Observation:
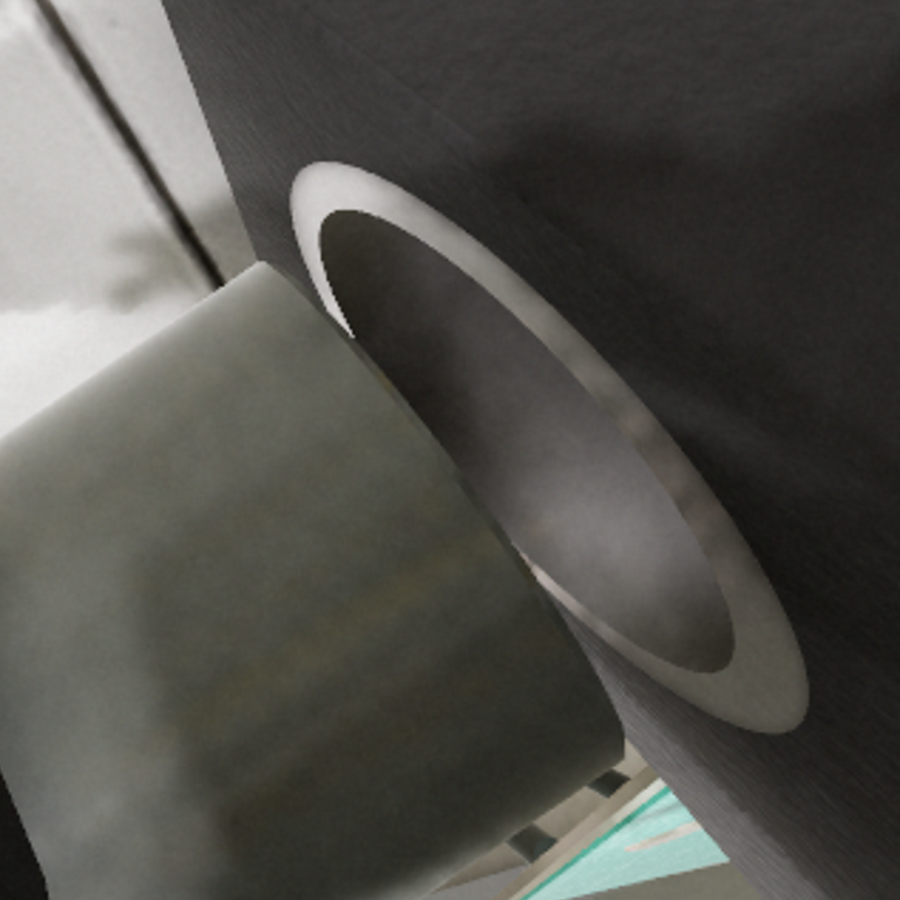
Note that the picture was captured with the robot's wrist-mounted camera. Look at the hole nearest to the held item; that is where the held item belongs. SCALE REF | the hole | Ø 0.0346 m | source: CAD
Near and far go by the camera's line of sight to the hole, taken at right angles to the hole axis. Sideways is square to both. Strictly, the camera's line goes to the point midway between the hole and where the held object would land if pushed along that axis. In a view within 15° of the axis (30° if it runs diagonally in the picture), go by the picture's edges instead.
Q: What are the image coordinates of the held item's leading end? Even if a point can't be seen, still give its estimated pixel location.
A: (416, 480)

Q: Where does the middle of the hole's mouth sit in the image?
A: (481, 428)

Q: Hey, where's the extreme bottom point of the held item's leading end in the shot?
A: (609, 743)

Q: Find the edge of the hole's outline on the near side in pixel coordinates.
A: (564, 365)

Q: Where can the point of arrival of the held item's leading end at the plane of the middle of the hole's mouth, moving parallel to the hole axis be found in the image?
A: (489, 425)

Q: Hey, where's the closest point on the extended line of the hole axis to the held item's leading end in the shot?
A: (411, 480)

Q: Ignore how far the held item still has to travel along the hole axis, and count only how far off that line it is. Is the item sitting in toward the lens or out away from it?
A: in

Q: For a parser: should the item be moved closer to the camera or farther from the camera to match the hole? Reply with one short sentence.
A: It should be moved farther from the camera.

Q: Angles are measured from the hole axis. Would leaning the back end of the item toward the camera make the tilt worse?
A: No

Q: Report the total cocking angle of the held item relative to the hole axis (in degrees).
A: 4°
